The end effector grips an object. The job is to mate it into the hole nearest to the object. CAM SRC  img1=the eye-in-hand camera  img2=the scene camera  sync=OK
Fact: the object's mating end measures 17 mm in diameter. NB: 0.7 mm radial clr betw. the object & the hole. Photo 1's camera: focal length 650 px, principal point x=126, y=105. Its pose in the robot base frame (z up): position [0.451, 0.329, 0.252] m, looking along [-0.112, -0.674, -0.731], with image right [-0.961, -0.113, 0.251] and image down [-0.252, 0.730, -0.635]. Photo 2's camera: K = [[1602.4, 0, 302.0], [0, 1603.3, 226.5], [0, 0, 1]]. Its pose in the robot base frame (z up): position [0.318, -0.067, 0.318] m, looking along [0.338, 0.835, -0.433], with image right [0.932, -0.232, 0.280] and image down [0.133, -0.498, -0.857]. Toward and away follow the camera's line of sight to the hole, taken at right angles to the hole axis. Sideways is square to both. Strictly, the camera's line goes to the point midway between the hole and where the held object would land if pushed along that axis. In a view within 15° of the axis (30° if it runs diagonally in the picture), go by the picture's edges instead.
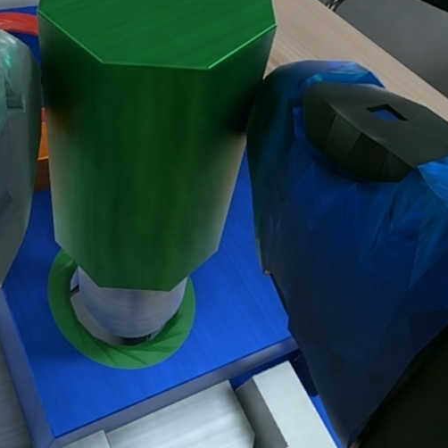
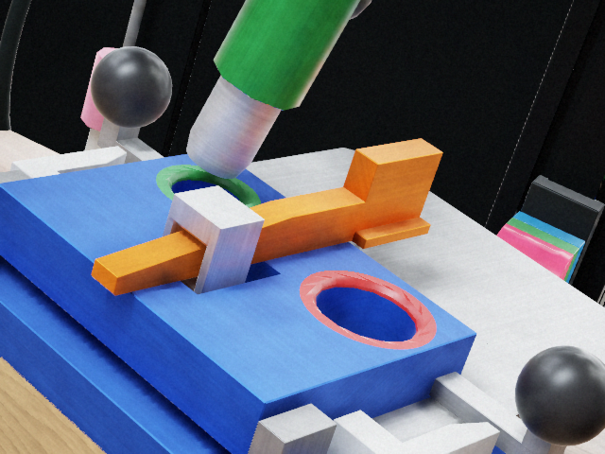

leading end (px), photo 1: x=130, y=296
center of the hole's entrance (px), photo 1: x=123, y=291
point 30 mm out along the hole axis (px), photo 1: x=174, y=202
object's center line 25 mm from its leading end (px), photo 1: x=137, y=212
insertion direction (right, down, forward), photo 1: [-0.25, 0.63, 0.73]
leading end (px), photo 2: x=211, y=162
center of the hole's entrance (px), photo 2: x=208, y=191
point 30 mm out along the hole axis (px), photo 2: x=240, y=83
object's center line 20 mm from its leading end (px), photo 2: x=249, y=96
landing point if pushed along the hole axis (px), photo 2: x=205, y=184
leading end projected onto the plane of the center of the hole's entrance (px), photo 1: x=121, y=311

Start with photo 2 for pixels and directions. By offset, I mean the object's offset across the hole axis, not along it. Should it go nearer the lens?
Yes

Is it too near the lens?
No

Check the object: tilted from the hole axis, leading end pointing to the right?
no

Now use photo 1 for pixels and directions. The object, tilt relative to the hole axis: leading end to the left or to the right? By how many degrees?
12 deg right

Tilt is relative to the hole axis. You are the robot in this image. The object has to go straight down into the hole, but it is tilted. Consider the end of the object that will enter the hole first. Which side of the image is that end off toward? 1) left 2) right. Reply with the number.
2
